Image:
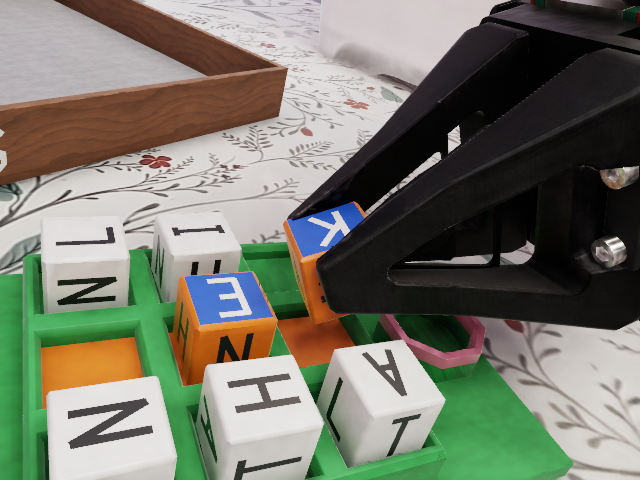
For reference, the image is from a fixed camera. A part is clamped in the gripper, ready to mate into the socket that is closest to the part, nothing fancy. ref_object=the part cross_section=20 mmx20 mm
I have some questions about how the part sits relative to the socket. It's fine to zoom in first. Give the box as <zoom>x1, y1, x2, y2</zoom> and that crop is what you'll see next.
<zoom>230, 230, 450, 450</zoom>
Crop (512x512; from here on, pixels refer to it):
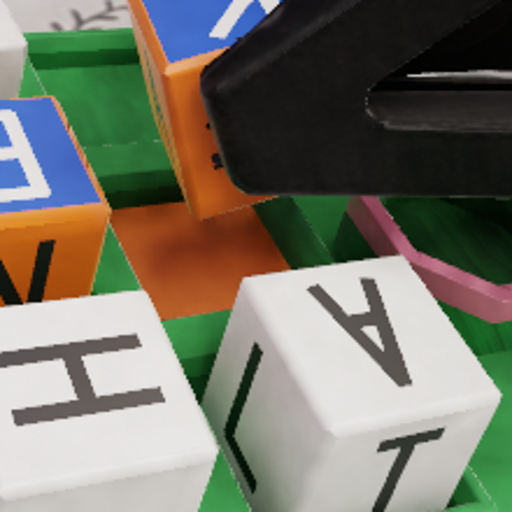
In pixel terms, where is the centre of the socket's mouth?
(212, 232)
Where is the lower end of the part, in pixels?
(259, 145)
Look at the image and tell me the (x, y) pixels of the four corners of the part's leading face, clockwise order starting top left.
(153, 120), (315, 72), (375, 173), (194, 228)
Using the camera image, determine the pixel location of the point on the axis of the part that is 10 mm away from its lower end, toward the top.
(246, 73)
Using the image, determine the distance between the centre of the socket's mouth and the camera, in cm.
15.6 cm
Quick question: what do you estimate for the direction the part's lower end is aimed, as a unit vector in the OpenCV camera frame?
[0.16, 0.82, 0.54]
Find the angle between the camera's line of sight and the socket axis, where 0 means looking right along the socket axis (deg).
50
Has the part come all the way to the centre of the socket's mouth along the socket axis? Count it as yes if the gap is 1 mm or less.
no
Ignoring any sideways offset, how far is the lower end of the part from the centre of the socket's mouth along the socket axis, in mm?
16.5 mm
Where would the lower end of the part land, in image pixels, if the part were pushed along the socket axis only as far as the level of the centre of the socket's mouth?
(225, 253)
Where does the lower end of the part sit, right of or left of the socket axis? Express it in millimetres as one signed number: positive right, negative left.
2.2
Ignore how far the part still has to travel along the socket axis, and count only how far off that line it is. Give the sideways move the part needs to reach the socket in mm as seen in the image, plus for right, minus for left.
-2.2 mm
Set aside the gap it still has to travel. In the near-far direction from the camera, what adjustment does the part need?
Move it farther from the camera.
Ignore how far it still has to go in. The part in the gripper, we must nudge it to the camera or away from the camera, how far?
Away from the camera, 2.9 mm.
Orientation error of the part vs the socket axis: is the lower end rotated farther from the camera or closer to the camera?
farther
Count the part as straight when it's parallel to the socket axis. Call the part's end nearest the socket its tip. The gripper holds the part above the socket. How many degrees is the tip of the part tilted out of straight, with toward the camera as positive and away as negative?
-6°
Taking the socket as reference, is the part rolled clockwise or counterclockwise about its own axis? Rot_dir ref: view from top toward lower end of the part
clockwise
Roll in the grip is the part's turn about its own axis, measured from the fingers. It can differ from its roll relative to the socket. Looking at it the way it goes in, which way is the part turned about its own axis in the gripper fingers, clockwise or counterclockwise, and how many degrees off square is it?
6° clockwise
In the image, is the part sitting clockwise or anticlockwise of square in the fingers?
clockwise
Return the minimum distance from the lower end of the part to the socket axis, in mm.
3.7
